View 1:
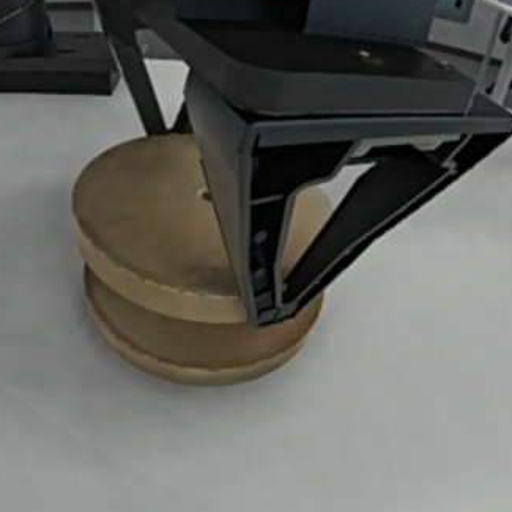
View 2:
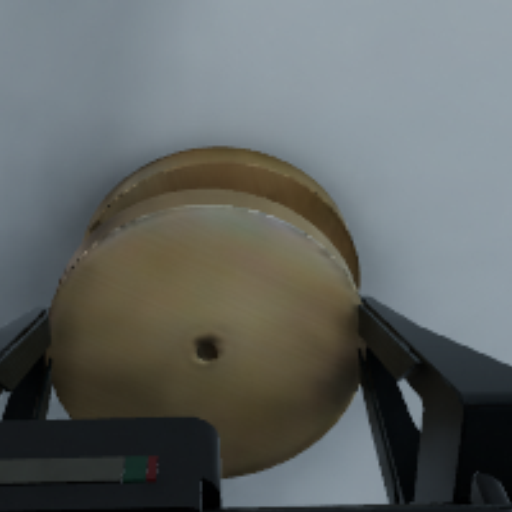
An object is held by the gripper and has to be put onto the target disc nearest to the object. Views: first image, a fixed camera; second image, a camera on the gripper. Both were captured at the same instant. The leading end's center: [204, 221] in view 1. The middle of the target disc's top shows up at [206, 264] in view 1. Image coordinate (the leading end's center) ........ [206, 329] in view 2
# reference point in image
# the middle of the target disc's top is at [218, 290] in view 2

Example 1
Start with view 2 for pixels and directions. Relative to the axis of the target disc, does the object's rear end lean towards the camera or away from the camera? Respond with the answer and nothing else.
towards
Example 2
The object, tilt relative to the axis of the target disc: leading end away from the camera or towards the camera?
away
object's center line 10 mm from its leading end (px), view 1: [208, 197]
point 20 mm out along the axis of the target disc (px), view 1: [210, 223]
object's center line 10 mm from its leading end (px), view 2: [207, 350]
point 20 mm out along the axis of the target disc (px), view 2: [220, 331]
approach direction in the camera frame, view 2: [-0.02, -0.38, 0.92]
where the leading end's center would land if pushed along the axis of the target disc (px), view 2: [206, 292]
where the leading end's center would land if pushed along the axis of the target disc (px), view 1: [200, 257]
